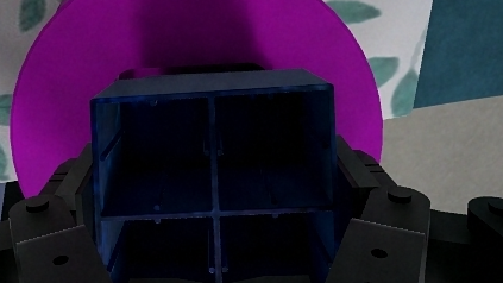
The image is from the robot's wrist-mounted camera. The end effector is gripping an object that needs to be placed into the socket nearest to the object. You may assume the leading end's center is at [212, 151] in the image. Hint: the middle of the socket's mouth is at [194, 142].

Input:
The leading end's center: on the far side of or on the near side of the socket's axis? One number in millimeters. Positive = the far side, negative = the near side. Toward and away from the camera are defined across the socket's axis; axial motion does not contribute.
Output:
0.4
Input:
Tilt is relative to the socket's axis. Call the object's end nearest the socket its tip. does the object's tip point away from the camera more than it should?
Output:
yes
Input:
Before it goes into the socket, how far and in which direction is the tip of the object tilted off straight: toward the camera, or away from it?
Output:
8° away from the camera
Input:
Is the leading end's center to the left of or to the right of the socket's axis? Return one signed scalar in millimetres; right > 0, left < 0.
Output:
6.5
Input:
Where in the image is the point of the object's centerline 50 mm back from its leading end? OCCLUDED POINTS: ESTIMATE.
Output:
[215, 206]
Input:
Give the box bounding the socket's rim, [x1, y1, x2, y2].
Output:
[109, 61, 275, 217]
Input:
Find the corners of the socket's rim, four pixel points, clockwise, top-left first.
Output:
[109, 70], [270, 61], [275, 210], [123, 217]
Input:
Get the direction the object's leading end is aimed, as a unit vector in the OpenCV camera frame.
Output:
[0.03, -0.03, 1.00]
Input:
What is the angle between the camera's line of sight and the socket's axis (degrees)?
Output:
23°
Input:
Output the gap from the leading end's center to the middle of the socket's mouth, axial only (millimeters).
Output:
8.2 mm
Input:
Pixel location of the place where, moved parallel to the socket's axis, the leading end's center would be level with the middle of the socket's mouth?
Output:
[211, 143]
